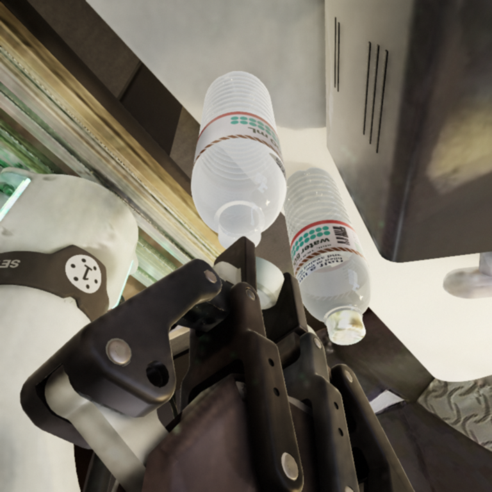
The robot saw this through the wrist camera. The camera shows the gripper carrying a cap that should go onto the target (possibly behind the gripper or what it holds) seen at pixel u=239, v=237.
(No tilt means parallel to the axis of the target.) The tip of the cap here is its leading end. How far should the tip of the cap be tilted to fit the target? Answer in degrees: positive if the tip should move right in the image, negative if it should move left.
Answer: -22.1°
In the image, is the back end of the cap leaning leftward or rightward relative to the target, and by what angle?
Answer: Leftward, 22.1°
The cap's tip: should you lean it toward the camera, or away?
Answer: away
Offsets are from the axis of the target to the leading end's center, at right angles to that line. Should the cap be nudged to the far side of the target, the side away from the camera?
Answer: Yes
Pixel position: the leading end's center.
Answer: [257, 272]
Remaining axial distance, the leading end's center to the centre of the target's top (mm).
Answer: 29.2 mm
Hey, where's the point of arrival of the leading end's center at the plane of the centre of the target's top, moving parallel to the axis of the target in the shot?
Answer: [255, 233]
